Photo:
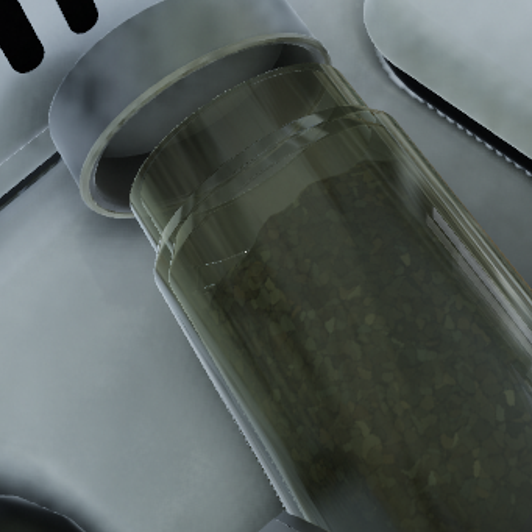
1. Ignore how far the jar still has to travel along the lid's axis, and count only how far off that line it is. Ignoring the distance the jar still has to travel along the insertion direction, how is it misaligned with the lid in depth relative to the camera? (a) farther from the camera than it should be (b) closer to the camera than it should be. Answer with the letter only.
a

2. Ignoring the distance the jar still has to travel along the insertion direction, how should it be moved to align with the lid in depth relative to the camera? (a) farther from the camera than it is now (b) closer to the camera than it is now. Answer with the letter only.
b

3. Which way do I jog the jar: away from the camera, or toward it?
toward

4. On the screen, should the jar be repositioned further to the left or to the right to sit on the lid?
It should be repositioned further to the left.
